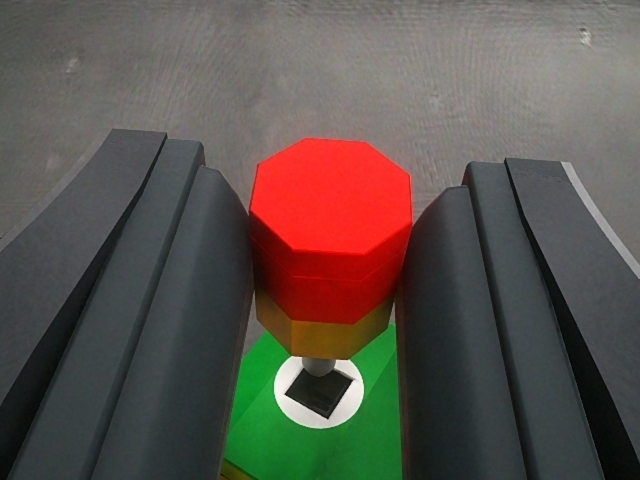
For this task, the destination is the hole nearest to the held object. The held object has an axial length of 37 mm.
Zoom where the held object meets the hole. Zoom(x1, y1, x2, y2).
zoom(180, 220, 440, 480)
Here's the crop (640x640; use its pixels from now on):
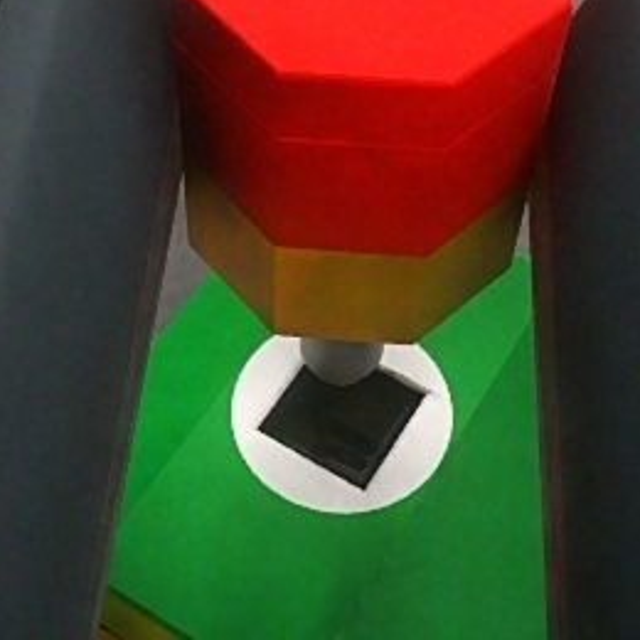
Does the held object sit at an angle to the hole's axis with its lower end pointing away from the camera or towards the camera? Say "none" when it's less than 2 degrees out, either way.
away
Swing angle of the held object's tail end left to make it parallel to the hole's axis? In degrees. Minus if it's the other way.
+1
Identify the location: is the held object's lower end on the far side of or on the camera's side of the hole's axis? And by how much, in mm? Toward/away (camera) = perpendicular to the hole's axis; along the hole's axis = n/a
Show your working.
Lower end at [340, 359], hole at [342, 409]
Gap along the axis ≈ 0.6 mm
Pushed straight in, it lands at [340, 365]
Its miss has a component of 43.9 px away from the camera
Scale that way ≈ 14.69 px/mm
Offset = 43.9 / 14.69 = 3.0 mm
Answer: 3.0 mm to the far side
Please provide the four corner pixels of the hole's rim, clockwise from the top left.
[325, 342], [419, 394], [361, 481], [264, 425]
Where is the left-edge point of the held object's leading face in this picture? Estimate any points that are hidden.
[302, 357]
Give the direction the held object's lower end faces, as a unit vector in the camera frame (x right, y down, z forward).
[-0.04, 0.64, 0.77]
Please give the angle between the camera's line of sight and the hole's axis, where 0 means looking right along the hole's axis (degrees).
31
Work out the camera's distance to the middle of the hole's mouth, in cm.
8.9 cm
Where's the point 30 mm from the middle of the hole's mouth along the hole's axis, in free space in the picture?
[365, 54]
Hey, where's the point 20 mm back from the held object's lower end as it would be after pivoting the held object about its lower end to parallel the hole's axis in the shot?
[353, 141]
